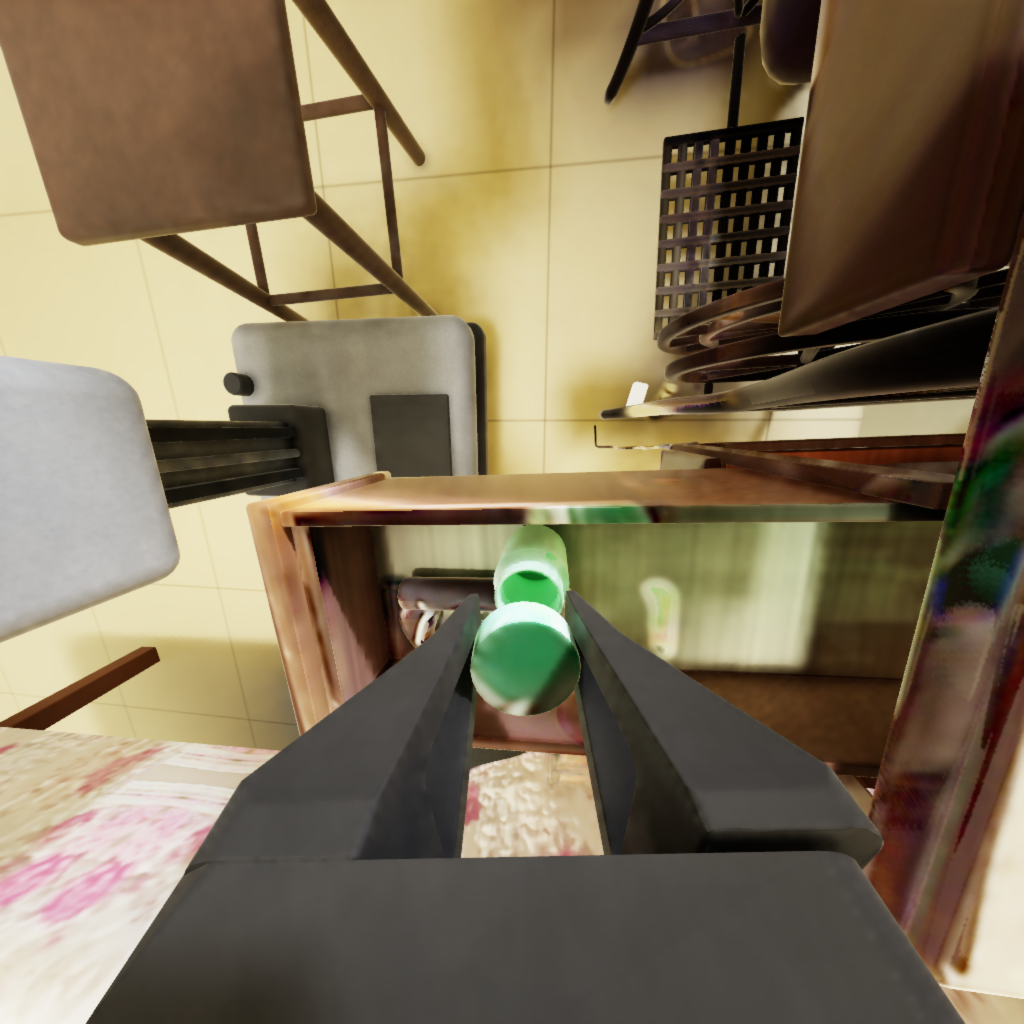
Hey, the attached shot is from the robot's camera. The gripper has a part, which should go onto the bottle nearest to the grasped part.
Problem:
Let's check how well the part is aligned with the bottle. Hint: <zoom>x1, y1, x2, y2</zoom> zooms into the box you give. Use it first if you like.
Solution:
<zoom>420, 520, 640, 740</zoom>
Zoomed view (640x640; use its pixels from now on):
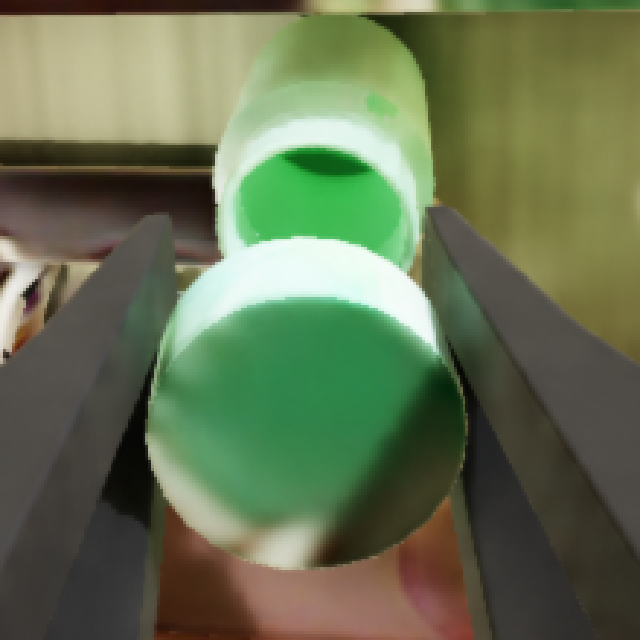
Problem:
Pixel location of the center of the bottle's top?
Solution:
[315, 232]
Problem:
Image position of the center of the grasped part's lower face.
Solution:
[303, 365]
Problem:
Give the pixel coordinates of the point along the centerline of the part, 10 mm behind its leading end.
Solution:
[306, 432]
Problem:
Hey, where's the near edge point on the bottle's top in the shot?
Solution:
[328, 138]
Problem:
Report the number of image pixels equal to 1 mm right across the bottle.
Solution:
8.2
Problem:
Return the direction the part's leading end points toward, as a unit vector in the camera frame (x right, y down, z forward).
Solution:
[0.00, -0.23, 0.97]
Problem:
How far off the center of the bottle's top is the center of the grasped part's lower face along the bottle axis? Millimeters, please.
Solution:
21.4 mm
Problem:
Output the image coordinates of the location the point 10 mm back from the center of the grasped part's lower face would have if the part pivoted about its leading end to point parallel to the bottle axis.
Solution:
[294, 433]
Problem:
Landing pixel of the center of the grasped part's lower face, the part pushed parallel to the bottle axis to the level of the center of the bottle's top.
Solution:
[317, 256]
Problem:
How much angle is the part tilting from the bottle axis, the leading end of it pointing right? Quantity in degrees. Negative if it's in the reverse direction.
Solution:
-7
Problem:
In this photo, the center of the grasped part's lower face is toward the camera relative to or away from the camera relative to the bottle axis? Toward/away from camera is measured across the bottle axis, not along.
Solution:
Away
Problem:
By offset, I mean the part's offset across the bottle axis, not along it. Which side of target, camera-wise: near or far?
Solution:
Far.
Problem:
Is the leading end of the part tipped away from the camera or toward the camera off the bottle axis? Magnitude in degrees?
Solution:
Away, 2 degrees
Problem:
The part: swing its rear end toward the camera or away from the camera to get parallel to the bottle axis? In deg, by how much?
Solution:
Away, 2 degrees
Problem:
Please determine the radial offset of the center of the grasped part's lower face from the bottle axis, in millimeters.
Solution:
3.3 mm
